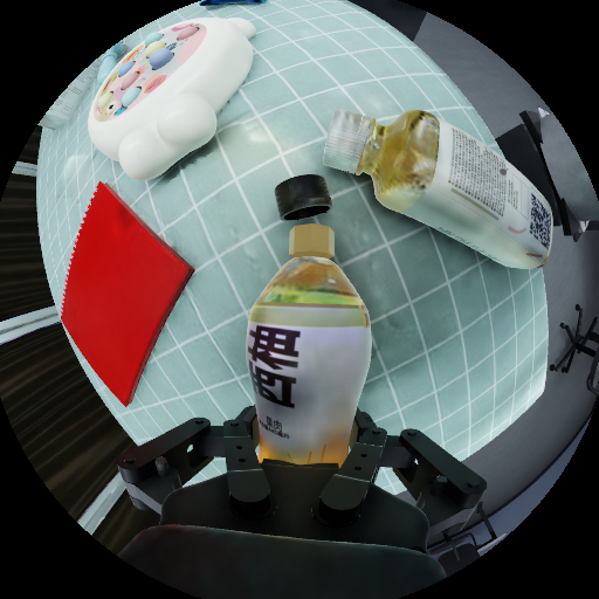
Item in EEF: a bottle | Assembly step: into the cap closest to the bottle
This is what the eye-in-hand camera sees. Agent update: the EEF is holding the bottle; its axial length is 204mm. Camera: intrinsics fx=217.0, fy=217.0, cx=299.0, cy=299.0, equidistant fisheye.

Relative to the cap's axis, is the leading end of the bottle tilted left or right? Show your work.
Leading end at (312, 231)
50 mm back along its center line: (309, 319)
If it were straight, that would be at (330, 315)
The difference has a component of 20.6 px left
At about 1.75 px/mm, that's 20.6 / 1.75 = 11.8 mm
Its tail end leans asin(11.8 / 50) = 14° that way, so its leading end points right
Final answer: Right
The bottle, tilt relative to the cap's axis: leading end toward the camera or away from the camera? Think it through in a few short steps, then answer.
If it were straight, the bottle would be seen about 82° from end-on
It's seen about 70° from end-on
Its tail end leans 82 - 70 = 12° toward the camera, so its leading end points away from the camera
Final answer: Away
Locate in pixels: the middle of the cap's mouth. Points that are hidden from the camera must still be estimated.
(306, 213)
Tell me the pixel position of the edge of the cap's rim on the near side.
(305, 207)
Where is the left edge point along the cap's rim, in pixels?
(283, 218)
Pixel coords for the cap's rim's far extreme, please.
(308, 217)
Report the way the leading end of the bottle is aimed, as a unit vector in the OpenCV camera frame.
[0.03, -1.00, 0.03]
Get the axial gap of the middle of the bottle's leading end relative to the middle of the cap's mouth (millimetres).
10.7 mm
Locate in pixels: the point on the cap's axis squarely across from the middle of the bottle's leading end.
(311, 231)
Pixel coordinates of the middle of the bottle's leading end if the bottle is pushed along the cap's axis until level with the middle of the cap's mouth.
(307, 213)
